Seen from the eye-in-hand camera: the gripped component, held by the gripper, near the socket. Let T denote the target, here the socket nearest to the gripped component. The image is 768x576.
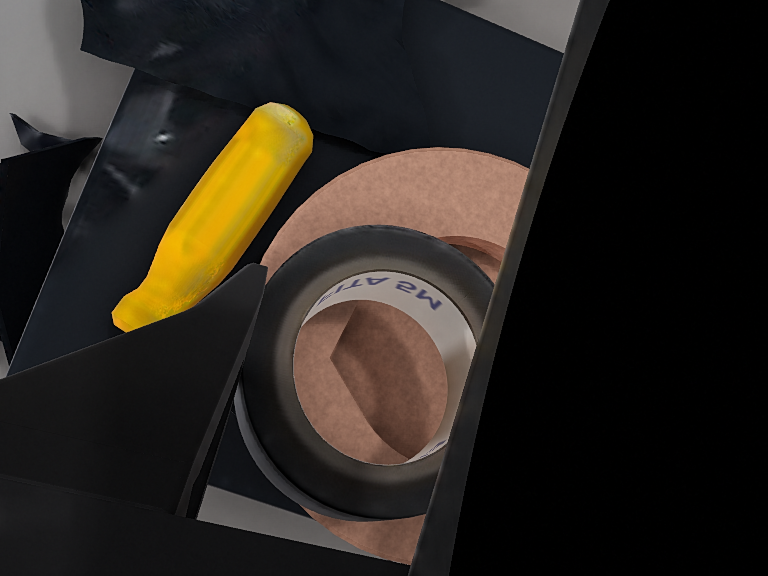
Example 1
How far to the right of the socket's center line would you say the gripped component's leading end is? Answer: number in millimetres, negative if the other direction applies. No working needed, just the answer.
-24.1
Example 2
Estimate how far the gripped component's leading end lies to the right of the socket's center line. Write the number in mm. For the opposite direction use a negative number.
-24.1
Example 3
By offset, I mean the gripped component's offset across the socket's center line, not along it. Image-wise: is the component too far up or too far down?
Too far down
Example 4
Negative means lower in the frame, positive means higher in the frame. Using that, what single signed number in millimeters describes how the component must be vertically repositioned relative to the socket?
+6.8 mm
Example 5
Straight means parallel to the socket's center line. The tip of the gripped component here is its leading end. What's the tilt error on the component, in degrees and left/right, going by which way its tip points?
2° left
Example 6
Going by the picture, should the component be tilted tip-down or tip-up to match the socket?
tip-up
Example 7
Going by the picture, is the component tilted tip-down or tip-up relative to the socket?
tip-down
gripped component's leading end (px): [356, 385]
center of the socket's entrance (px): [452, 352]
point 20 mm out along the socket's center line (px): [480, 349]
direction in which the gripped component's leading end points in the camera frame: [-0.22, 0.26, 0.94]
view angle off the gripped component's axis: 14 degrees
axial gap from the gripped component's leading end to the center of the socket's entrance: 20.7 mm
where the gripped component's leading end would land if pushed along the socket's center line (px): [341, 384]
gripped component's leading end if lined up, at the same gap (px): [481, 349]
